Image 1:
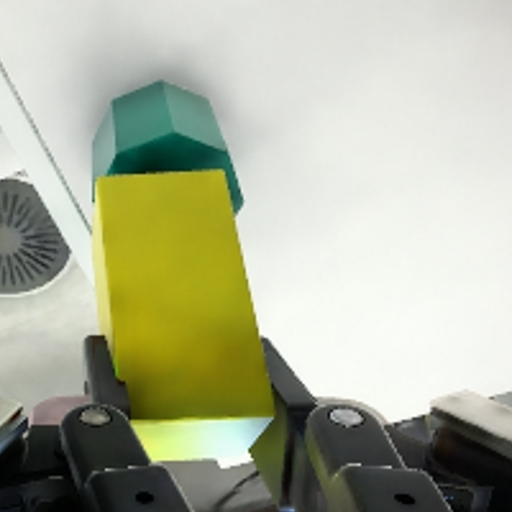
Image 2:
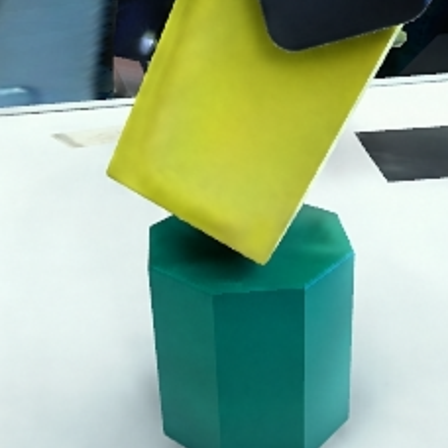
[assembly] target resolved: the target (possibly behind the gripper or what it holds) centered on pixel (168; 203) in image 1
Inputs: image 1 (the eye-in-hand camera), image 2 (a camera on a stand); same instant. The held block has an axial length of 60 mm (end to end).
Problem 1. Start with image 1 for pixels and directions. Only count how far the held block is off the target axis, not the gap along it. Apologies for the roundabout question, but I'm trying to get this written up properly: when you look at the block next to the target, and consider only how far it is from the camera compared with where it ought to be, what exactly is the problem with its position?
It's too close to the camera
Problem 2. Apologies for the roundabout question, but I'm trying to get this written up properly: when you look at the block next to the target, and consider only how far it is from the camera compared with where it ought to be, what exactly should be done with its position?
Move it farther from the camera
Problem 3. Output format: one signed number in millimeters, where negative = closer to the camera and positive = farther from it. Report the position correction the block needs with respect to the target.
5.8
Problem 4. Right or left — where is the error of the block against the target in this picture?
Left
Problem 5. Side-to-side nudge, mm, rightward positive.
4.0 mm
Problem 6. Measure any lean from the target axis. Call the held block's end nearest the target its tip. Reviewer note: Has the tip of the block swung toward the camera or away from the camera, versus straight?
The tip has swung 26° toward the camera.
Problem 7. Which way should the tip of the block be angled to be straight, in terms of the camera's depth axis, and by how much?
Away from the camera, 26°
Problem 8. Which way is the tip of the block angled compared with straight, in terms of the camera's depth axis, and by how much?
Toward the camera, 26°
